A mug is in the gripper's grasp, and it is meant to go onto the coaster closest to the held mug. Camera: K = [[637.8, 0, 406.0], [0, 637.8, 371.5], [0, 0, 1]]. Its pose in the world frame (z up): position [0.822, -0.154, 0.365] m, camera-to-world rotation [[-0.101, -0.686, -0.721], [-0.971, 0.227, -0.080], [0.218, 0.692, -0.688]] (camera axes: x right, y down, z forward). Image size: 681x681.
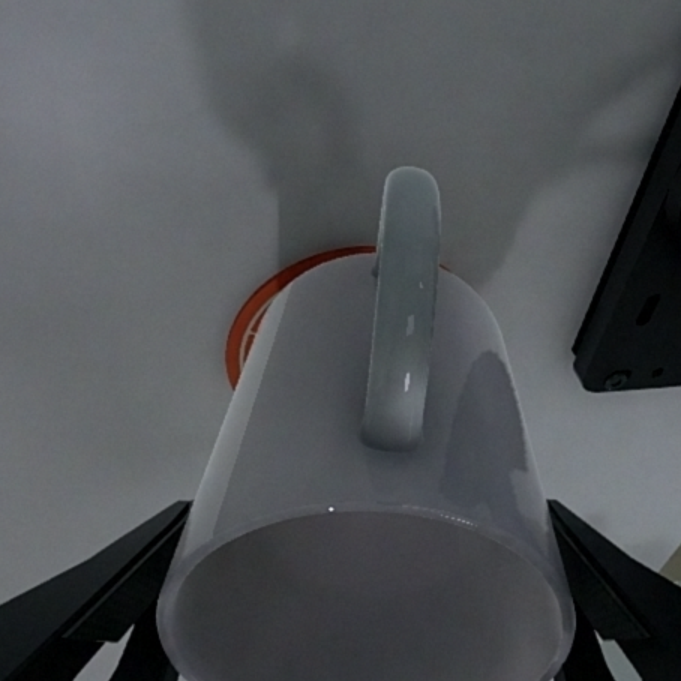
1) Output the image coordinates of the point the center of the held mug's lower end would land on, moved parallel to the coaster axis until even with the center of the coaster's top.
(361, 296)

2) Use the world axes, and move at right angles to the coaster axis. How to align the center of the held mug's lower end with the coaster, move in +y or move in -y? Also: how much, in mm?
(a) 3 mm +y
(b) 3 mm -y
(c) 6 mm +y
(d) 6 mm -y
c

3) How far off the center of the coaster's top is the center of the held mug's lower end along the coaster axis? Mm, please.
35 mm

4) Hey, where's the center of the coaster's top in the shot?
(358, 358)

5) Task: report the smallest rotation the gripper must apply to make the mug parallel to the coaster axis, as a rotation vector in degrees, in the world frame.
[11, -11, 0]

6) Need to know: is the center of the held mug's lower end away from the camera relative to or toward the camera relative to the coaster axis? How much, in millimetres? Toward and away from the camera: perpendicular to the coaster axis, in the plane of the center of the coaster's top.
toward, 29 mm

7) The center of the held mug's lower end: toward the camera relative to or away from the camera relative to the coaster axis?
toward

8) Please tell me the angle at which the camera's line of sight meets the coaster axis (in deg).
44°

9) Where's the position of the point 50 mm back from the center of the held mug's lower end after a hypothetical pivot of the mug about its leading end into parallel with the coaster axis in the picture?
(416, 492)

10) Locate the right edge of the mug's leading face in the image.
(501, 344)

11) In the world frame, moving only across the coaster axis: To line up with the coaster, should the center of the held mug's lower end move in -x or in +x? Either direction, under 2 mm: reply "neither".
-x

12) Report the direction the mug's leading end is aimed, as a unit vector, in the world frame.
[-0.19, -0.19, -0.96]

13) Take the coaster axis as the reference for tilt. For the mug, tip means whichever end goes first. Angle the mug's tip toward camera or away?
toward

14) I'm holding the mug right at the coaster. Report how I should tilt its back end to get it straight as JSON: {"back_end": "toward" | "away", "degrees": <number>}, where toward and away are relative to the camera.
{"back_end": "away", "degrees": 11}

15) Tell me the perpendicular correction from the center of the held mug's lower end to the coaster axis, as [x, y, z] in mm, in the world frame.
[-29.4, 6.1, 0.0]

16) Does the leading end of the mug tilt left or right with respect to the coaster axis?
right

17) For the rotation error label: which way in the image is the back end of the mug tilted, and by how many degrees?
Left, 11°

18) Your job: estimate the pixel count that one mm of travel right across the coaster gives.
2.6

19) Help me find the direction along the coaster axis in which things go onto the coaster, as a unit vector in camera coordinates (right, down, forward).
[-0.22, -0.69, 0.69]

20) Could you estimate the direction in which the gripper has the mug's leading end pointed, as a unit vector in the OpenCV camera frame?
[-0.01, -0.58, 0.81]

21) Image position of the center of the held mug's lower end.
(380, 363)
